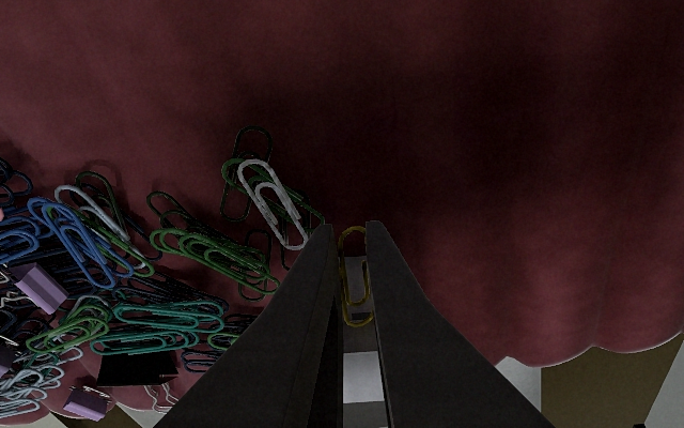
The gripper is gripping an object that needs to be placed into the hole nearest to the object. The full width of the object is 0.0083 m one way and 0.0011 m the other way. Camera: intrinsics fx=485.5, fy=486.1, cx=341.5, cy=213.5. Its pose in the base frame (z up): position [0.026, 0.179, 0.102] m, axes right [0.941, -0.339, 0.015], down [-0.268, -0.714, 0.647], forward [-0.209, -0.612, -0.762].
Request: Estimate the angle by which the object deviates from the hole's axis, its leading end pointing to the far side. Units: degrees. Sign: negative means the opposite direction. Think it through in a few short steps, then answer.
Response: If it were straight, the object would be seen about 37° from end-on
It's seen about 42° from end-on
Its back end leans 42 - 37 = 5° to the far side, so its leading end points to the near side
Answer: -5
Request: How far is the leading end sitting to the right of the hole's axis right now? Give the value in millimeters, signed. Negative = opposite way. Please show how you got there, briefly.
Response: Leading end at (362, 325), hole at (368, 315)
Gap along the axis ≈ 0.7 mm
Pushed straight in, it lands at (362, 327)
Its miss has a component of 7.7 px left
Scale that way ≈ 4.09 px/mm
Offset = 7.7 / 4.09 = 1.9 mm
Answer: -1.9
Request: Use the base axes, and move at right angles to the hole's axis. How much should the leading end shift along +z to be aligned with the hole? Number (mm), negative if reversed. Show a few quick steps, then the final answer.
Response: Move right ≈ 1.9 mm, along [0.97, -0.25, -0.03]
Move to the far side ≈ 3.2 mm, along [-0.03, 0.01, -1.00]
z: 1.9 × -0.03 + 3.2 × -1.0 = -3.3 mm
Answer: -3.3
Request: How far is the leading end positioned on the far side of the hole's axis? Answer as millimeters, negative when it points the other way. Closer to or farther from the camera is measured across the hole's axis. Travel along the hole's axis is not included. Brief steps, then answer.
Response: Leading end at (362, 325), hole at (368, 315)
Gap along the axis ≈ 0.7 mm
Pushed straight in, it lands at (362, 327)
Its miss has a component of 10.8 px to the near side
Scale that way ≈ 3.35 px/mm
Offset = 10.8 / 3.35 = 3.2 mm
Answer: -3.2
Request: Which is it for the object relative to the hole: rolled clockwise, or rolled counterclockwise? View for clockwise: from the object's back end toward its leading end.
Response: counterclockwise
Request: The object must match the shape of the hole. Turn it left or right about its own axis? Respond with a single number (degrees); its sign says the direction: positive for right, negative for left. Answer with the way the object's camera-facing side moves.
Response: -21
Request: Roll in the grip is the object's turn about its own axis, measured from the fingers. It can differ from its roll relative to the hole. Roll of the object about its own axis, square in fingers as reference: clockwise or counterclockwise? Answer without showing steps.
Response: counterclockwise
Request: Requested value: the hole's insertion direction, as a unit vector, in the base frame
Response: [-0.25, -0.97, 0.00]
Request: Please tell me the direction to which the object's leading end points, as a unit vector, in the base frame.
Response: [-0.23, -0.97, 0.09]
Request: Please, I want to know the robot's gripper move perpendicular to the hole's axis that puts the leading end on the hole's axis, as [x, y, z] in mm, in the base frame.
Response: [1.7, -0.4, -3.3]
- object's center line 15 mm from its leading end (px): (356, 279)
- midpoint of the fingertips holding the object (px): (352, 243)
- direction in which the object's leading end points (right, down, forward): [0.11, 0.81, 0.57]
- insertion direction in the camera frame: [0.10, 0.76, 0.65]
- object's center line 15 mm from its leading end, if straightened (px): (357, 283)
